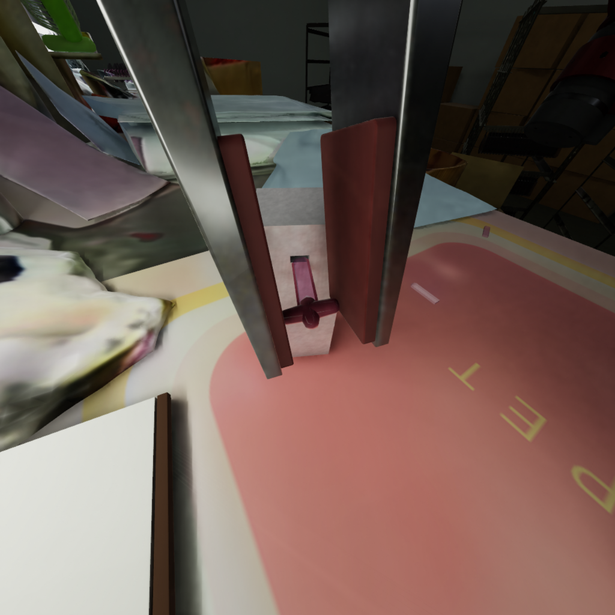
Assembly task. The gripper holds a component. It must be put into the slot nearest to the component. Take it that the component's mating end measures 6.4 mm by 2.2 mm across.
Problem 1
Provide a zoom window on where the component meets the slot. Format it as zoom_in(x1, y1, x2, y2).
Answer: zoom_in(260, 250, 360, 350)
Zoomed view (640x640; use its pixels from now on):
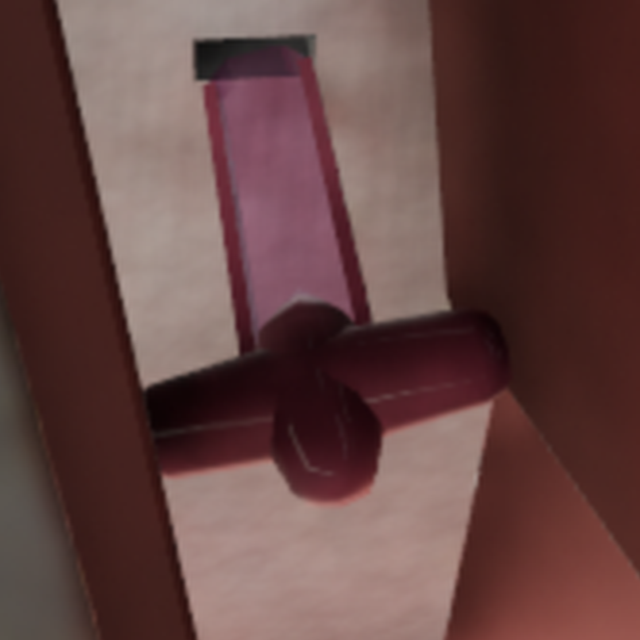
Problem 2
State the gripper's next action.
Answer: Twist the component 14 degrees clockwise, as seen from its tail end. Then push it straight in.
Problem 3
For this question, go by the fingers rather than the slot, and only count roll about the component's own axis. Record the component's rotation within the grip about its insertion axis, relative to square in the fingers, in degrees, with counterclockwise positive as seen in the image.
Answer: +10°
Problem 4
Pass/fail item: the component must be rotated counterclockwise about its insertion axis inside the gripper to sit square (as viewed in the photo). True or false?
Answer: False
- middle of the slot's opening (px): (254, 58)
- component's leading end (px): (257, 65)
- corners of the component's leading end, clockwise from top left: (206, 64), (300, 39), (307, 66), (215, 90)
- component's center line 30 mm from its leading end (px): (332, 470)
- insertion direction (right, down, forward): [-0.12, -0.75, 0.66]
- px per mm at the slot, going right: 17.1
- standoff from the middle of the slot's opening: 0.8 mm
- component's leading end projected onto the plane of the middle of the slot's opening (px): (255, 56)
